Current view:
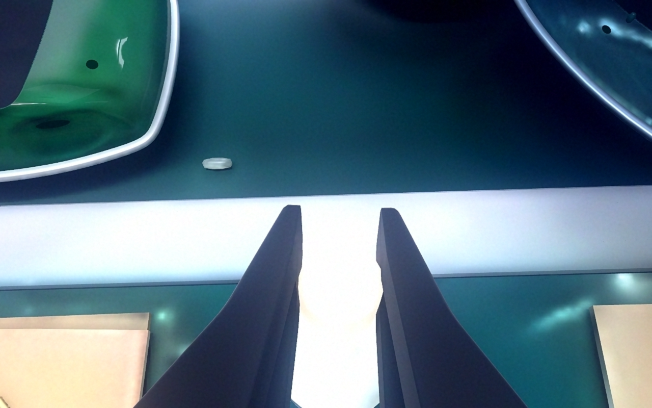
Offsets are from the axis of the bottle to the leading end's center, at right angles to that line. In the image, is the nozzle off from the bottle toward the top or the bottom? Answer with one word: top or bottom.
bottom
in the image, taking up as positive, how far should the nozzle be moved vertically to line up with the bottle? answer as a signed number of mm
+4 mm
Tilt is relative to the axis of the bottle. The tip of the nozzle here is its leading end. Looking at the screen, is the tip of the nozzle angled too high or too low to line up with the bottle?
Too high
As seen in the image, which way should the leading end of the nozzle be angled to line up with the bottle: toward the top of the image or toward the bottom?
bottom
